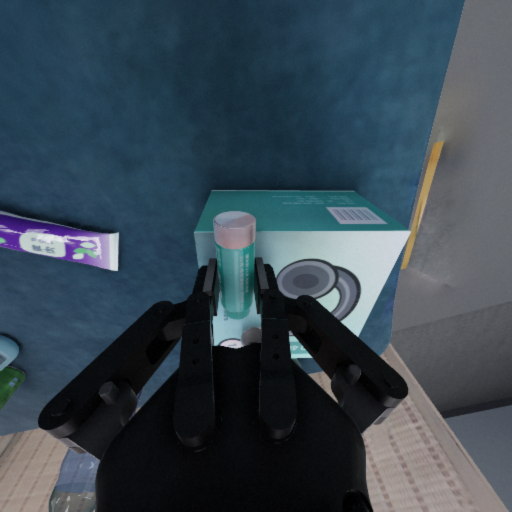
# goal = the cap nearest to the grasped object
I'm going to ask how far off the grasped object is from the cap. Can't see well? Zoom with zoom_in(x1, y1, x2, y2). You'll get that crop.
zoom_in(150, 250, 300, 400)
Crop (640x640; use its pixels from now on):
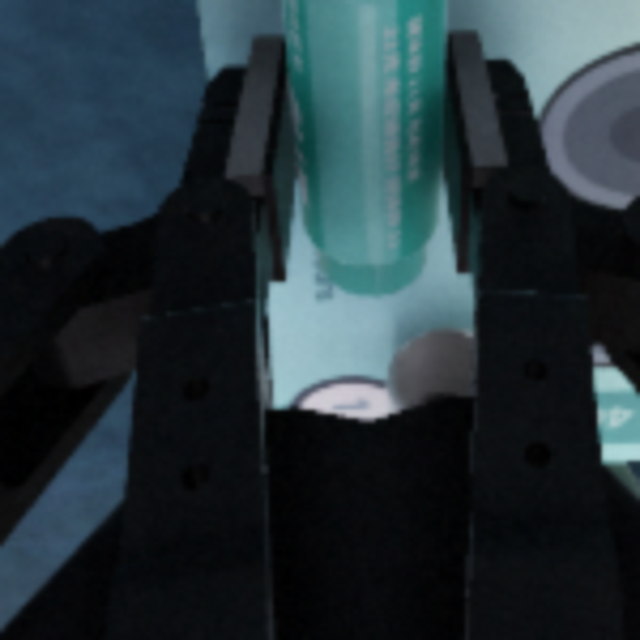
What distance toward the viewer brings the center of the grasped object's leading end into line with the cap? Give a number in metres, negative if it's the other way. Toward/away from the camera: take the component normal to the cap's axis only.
0.001
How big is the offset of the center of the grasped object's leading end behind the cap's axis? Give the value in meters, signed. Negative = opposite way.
0.001
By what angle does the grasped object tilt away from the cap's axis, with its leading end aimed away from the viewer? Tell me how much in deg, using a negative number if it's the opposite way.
1.2
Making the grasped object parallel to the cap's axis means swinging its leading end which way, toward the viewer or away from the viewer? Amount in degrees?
toward, 1.2 degrees
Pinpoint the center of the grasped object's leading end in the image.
(373, 252)
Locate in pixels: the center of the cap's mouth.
(447, 374)
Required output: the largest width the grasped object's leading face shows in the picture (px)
110 px
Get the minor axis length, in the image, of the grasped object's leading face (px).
84 px
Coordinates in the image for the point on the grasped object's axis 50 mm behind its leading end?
(366, 38)
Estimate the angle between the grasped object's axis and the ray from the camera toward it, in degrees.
41.6 degrees
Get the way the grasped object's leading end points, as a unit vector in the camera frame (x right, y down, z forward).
[-0.03, 0.83, 0.56]
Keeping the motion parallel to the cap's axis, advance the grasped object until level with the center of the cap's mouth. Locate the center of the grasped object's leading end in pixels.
(376, 372)
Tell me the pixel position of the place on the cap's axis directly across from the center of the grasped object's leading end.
(452, 255)
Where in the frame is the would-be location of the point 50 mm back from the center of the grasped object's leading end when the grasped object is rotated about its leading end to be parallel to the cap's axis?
(368, 34)
